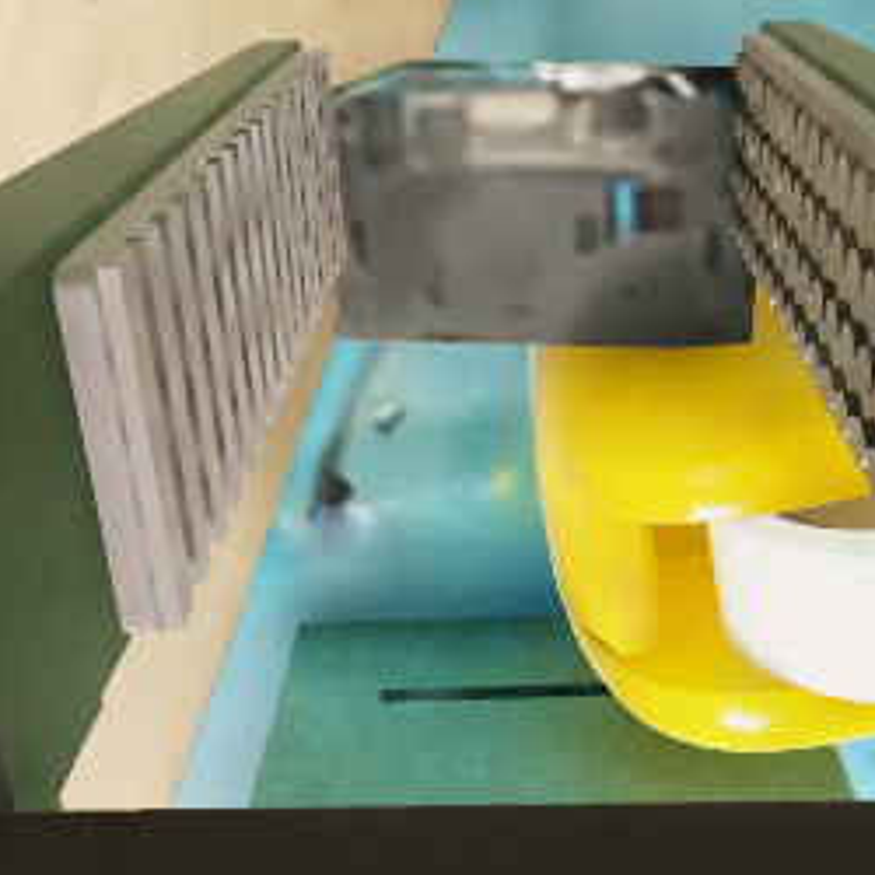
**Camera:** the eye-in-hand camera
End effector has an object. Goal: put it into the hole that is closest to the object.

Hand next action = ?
Swing the object's rear end 9 deg away from the viewer, pivoting on its leading end. Roll it 7 deg anticlockwise, as seen from its rear end. Shift the object 11.9 mm away from the viewer. Then guide it straight in.
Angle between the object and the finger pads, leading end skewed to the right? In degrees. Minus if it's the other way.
1
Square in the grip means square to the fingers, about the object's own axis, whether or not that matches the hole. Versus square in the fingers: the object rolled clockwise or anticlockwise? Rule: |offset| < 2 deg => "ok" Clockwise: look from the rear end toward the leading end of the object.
Clockwise
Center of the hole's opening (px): [548, 691]
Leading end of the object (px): [538, 343]
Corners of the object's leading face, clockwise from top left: [338, 334], [749, 343], [751, 351], [334, 343]
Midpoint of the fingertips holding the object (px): [532, 147]
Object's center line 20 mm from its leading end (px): [532, 182]
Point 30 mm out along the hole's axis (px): [542, 508]
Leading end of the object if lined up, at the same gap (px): [536, 307]
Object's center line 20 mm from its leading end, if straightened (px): [533, 173]
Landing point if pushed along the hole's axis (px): [551, 749]
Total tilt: 9 deg
